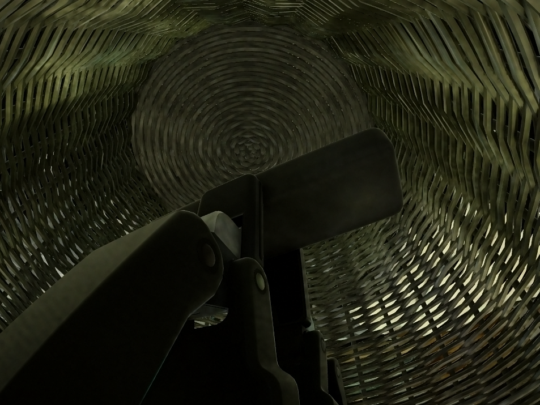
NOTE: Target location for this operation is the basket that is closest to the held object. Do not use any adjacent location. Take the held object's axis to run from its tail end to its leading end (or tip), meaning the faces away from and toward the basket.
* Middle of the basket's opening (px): [235, 226]
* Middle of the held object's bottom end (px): [267, 203]
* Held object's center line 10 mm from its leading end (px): [269, 221]
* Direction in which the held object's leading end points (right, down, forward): [-0.01, -0.73, 0.69]
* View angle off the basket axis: 42.5 degrees
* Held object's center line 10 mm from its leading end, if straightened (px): [268, 219]
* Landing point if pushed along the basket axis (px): [267, 189]

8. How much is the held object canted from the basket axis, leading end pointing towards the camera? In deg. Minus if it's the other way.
6.2

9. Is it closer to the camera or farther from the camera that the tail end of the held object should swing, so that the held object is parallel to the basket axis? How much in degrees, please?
6.2 degrees closer

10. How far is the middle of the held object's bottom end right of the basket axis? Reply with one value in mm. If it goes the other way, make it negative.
14

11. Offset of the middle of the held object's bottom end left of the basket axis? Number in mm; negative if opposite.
-14

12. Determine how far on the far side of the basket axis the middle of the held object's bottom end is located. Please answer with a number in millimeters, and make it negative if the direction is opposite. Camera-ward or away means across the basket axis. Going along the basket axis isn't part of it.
-23

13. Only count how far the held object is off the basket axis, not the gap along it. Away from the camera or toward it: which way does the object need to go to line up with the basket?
away

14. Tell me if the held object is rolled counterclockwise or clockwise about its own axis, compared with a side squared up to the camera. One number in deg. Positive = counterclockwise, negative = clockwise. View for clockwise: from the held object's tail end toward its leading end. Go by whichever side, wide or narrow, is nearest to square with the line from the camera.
23.1

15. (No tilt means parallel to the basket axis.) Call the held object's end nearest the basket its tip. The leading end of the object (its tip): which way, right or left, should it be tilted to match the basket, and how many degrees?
Right, 2.8°

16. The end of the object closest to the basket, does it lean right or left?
It leans left.
